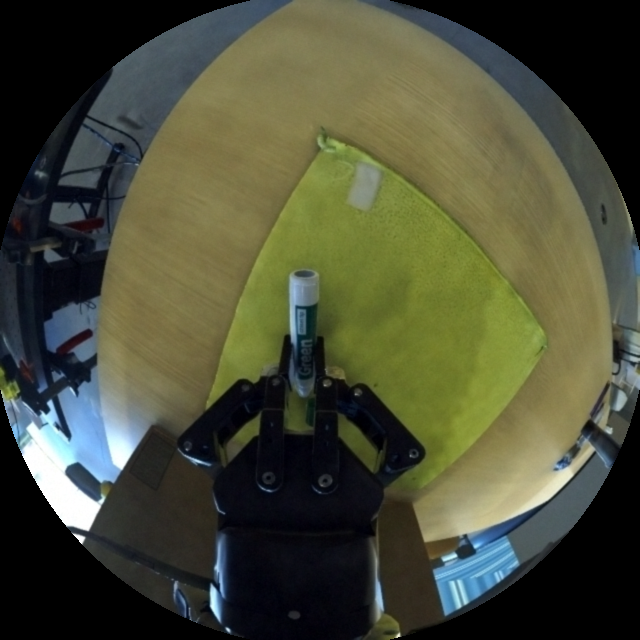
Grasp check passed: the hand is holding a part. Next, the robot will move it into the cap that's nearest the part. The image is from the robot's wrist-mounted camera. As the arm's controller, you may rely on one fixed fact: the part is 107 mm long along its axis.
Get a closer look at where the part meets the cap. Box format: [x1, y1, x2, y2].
[250, 330, 350, 430]
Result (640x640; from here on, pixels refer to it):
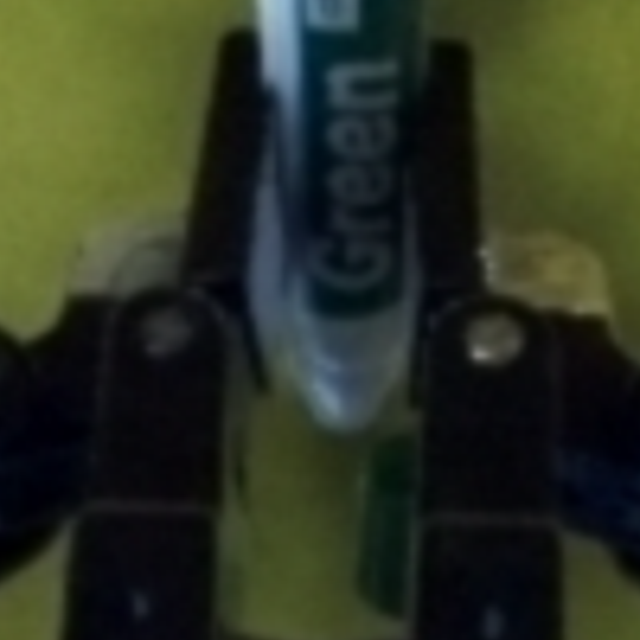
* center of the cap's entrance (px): [419, 466]
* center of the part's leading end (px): [344, 409]
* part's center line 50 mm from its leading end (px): [344, 125]
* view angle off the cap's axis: 50°
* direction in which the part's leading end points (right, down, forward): [-0.04, 0.85, 0.53]
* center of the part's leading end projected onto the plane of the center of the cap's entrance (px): [345, 475]
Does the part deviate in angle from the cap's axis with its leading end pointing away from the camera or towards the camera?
away
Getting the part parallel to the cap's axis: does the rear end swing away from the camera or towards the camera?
away
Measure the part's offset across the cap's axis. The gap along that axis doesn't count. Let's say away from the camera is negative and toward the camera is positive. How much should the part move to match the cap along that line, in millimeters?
-2.2 mm
